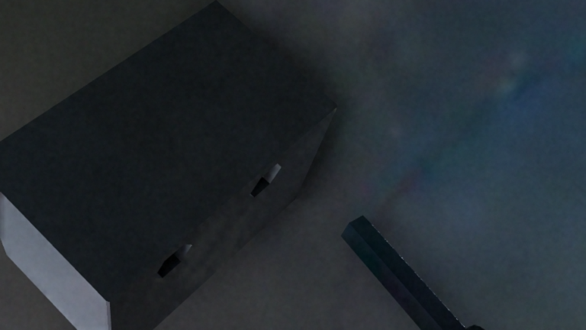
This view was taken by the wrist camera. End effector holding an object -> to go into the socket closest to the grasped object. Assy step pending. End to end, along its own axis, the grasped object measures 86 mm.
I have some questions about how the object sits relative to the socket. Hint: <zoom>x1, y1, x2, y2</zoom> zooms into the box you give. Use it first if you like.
<zoom>150, 10, 470, 330</zoom>
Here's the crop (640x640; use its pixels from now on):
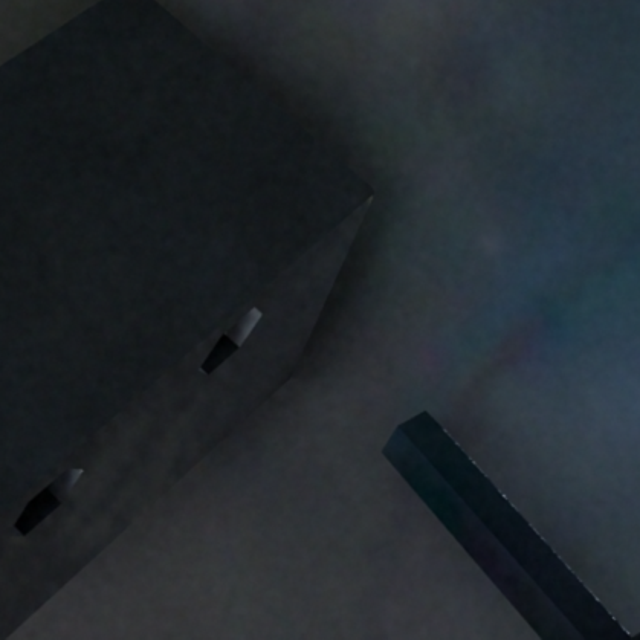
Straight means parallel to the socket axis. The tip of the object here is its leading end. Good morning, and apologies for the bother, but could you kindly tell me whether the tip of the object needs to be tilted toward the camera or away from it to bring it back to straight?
Toward
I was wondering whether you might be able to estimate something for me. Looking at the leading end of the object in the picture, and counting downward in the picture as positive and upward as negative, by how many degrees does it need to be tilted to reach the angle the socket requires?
+6°
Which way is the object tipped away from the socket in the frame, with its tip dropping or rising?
rising
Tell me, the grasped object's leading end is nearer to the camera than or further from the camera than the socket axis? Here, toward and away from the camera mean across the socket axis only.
Further
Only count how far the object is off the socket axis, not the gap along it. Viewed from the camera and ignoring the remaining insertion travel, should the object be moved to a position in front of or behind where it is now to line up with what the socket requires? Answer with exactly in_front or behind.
in_front
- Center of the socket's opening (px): (231, 341)
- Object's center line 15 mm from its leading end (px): (492, 530)
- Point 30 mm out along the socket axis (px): (426, 521)
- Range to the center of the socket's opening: 16.2 cm
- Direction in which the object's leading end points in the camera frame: [-0.56, -0.64, 0.53]
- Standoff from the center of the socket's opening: 22.1 mm
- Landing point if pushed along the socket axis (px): (268, 309)
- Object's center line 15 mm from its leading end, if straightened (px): (508, 526)
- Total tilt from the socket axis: 21°
